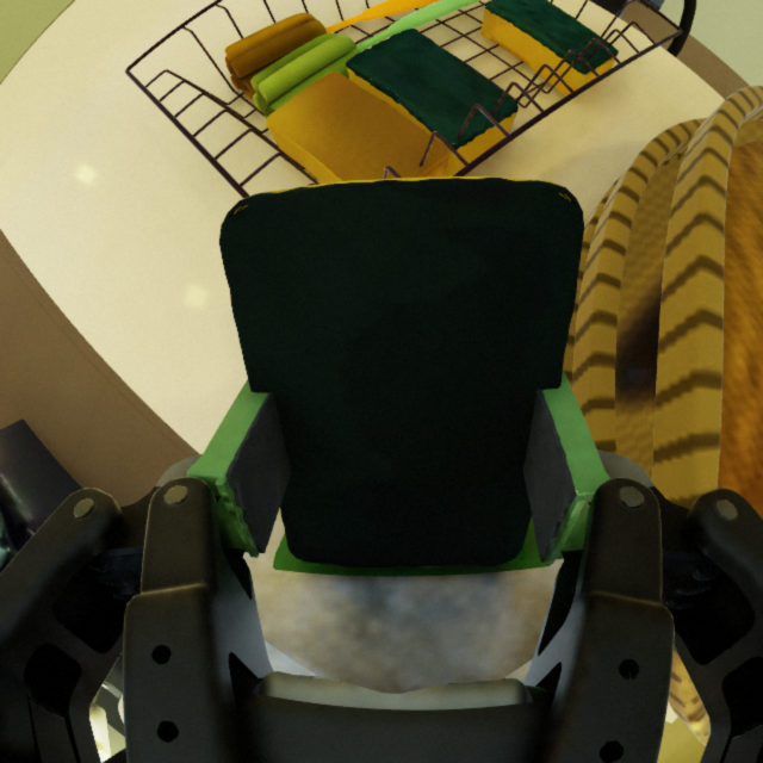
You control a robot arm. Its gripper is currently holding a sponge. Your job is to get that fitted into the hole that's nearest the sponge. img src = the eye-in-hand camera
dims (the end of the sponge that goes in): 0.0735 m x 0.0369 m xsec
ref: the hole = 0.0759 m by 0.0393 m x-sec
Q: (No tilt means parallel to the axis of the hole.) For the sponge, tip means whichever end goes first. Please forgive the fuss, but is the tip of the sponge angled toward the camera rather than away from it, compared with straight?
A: No

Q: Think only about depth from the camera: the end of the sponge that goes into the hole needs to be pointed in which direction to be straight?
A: Toward the camera

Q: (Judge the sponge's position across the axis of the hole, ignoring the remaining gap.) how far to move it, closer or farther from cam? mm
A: farther, 2.9 mm

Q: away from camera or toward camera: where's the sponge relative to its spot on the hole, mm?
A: toward camera, 2.9 mm

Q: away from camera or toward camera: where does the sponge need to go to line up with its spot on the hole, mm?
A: away from camera, 2.9 mm

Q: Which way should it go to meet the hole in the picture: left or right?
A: Right

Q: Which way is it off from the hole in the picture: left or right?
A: Left
